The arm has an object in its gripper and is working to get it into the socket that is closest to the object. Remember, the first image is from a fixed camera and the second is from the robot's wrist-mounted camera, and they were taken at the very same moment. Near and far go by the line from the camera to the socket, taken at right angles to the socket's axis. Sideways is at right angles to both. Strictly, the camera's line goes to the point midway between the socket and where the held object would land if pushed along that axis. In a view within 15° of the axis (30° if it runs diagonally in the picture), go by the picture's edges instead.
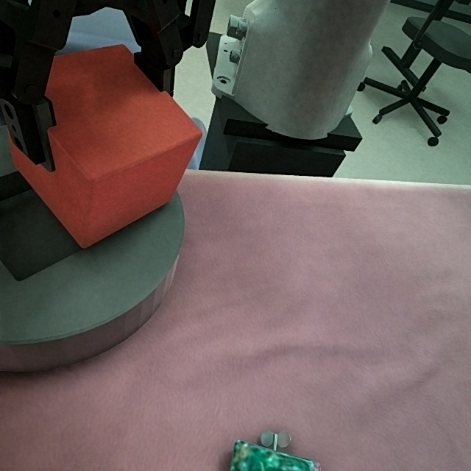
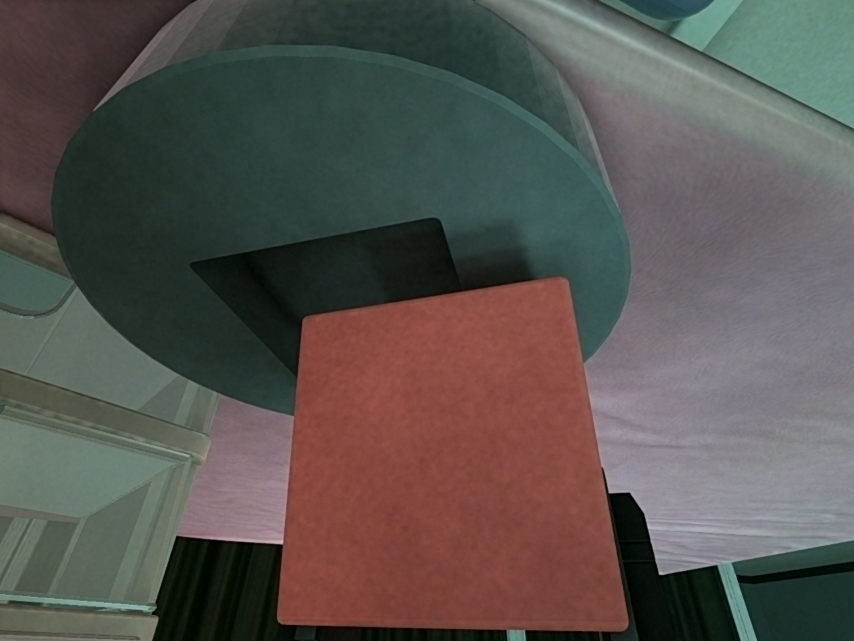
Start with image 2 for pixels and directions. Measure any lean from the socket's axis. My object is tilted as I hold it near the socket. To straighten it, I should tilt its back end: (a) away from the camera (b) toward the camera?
b

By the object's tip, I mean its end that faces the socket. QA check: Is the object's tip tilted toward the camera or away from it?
The tip is tilted 12° toward the camera.

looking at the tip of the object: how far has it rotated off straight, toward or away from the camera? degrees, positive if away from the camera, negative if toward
-12°

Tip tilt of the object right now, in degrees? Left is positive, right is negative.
+4°

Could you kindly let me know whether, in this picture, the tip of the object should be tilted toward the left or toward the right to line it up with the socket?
The tip should be tilted toward the right.

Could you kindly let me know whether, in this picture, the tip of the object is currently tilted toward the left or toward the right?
The tip is tilted toward the left.

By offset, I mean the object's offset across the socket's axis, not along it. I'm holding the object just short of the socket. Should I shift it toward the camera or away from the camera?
I should shift it away from the camera.

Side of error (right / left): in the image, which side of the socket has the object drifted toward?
Right

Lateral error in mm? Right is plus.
32.4 mm

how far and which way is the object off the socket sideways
32.4 mm right
